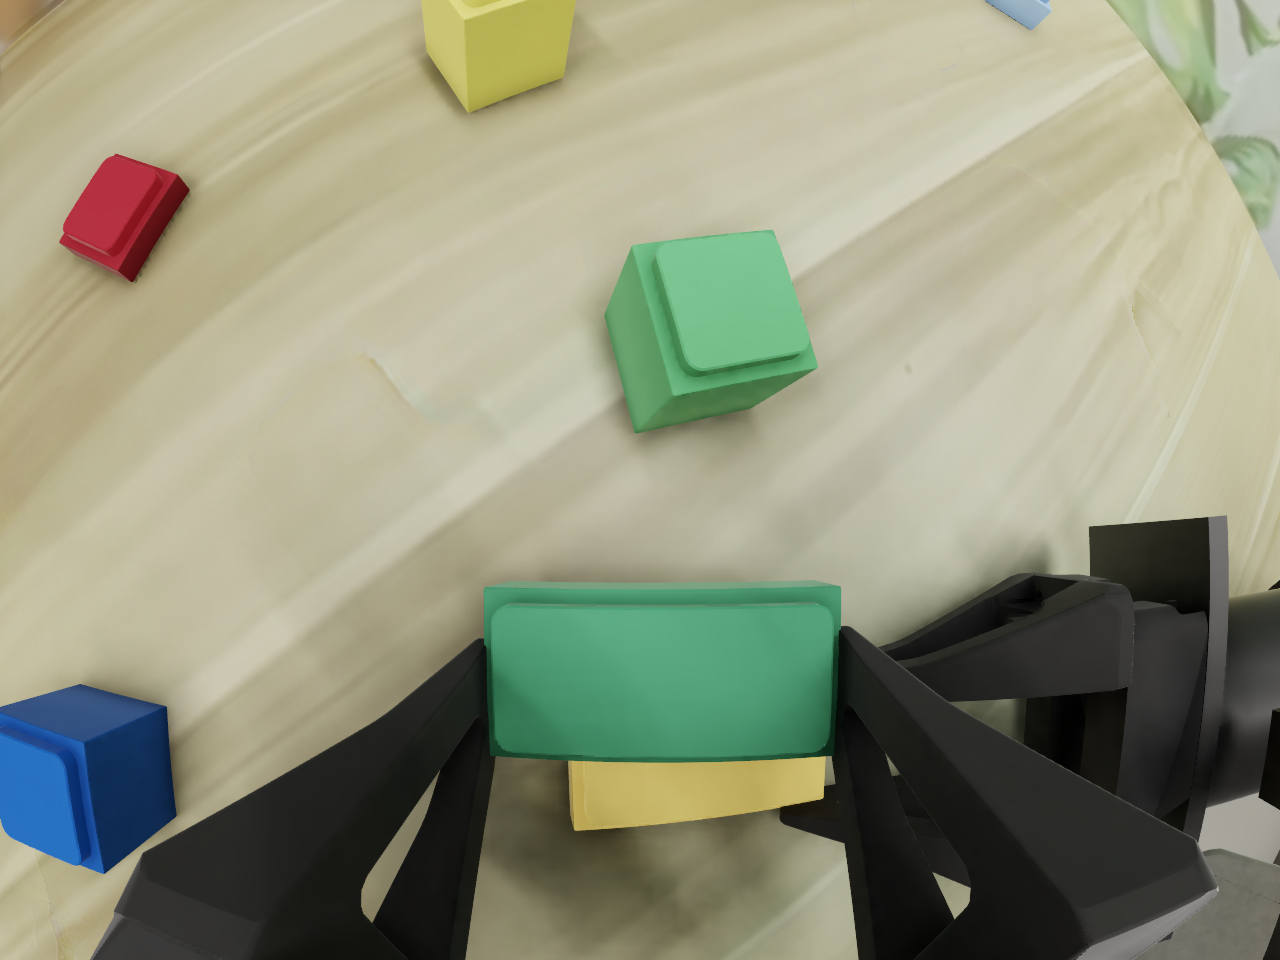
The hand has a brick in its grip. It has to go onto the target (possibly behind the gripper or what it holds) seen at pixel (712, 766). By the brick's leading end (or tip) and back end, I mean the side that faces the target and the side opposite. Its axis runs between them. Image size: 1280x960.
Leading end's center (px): (662, 659)
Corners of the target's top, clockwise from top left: (582, 719), (828, 698), (824, 799), (586, 830)
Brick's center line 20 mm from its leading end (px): (662, 680)
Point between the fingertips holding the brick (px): (662, 659)
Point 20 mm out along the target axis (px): (743, 797)
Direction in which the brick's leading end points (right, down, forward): [0.04, 0.10, 0.99]
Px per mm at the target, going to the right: 4.2
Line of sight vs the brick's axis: 11 degrees
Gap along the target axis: 8.4 mm
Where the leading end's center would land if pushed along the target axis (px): (653, 652)
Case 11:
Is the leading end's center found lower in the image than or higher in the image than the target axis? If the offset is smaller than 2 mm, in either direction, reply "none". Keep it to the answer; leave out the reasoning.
Higher
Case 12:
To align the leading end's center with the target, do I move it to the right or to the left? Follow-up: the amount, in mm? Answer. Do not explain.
Right, 14.0 mm
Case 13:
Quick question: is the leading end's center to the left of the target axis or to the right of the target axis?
Left
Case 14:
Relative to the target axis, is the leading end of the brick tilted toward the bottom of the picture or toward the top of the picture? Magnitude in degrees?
Up, 1 degree
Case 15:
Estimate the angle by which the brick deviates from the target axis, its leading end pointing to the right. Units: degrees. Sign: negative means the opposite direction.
13
